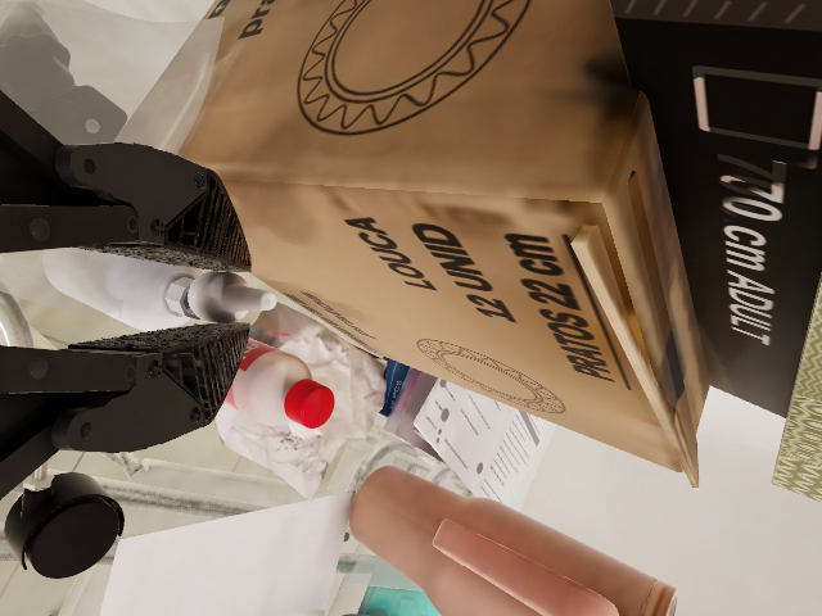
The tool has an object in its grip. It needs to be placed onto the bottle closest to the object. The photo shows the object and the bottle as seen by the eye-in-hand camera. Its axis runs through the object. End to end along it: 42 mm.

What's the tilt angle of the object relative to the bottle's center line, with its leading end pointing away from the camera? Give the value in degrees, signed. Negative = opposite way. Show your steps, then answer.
Leading end at x=212, y=296
30 mm back along its center line: x=251, y=299
If it were straight, that would be at x=258, y=311
The difference has a component of 10.0 px toward the camera
At about 2.46 px/mm, that's 10.0 / 2.46 = 4.1 mm
Its back end leans asin(4.1 / 30) = 8° that way, so its leading end points away from the camera
So: 8

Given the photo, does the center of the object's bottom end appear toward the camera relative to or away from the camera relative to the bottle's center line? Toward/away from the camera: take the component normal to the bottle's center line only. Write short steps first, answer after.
Leading end at x=212, y=296, bottle at x=198, y=300
Gap along the axis ≈ 1.7 mm
Pushed straight on, it lands at x=210, y=295
Its miss has a component of 8.9 px away from the camera
Scale that way ≈ 2.42 px/mm
Offset = 8.9 / 2.42 = 3.7 mm
So: Away

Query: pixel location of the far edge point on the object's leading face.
x=235, y=304

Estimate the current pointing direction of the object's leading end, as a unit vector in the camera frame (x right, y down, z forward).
[-0.72, -0.05, 0.70]

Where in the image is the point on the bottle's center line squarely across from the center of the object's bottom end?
x=200, y=301
